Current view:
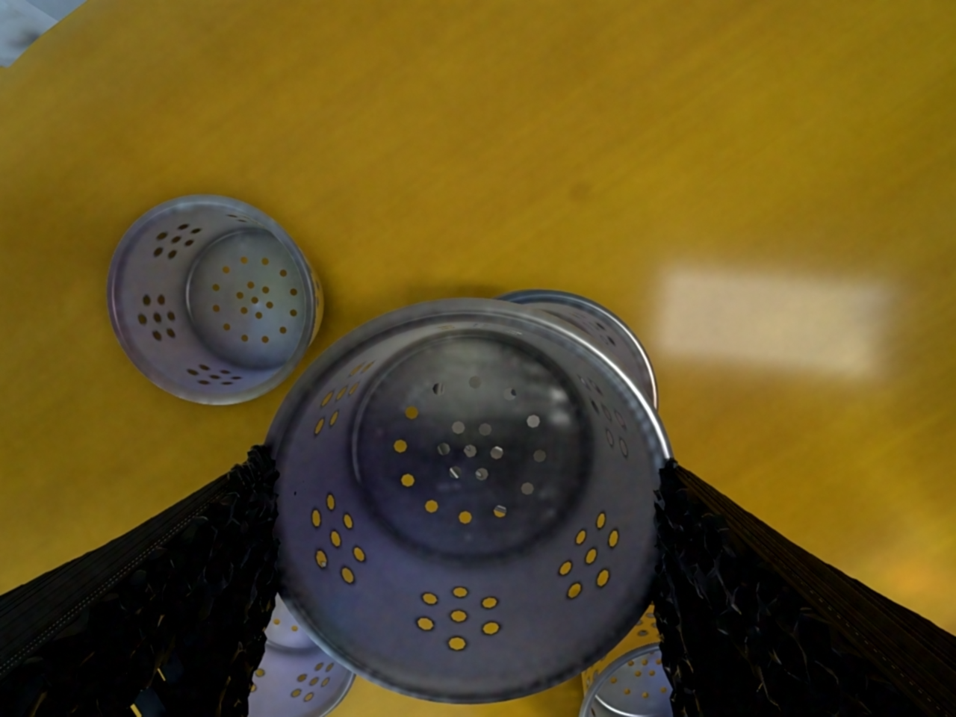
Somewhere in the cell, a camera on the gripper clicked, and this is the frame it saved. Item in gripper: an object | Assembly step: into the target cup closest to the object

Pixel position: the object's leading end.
(470,450)
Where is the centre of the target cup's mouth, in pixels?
(540,409)
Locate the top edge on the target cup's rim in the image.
(542,300)
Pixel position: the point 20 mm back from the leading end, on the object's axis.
(468,479)
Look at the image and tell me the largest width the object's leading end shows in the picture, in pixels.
242
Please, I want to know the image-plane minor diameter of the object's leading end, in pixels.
233
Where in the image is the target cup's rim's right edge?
(649,409)
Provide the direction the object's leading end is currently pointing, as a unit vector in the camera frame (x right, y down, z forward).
[0.00, -0.12, 0.99]
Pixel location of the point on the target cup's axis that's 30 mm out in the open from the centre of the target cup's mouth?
(554,437)
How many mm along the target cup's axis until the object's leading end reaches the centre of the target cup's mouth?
36 mm
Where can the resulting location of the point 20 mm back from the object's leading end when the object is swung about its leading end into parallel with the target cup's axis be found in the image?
(467,481)
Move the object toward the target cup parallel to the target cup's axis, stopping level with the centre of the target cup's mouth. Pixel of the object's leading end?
(472,413)
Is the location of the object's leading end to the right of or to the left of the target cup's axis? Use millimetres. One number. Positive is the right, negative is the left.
-21
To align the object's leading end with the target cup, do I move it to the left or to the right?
Right
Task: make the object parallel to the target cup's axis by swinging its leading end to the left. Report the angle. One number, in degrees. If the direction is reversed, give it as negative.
-0.6
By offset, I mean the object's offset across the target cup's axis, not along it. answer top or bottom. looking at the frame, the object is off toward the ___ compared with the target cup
bottom
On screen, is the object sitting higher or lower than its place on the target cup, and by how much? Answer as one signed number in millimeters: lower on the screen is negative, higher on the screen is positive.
-1 mm
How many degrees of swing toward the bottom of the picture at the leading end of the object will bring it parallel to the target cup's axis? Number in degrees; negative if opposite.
-0.9
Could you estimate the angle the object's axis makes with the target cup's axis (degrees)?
1.0
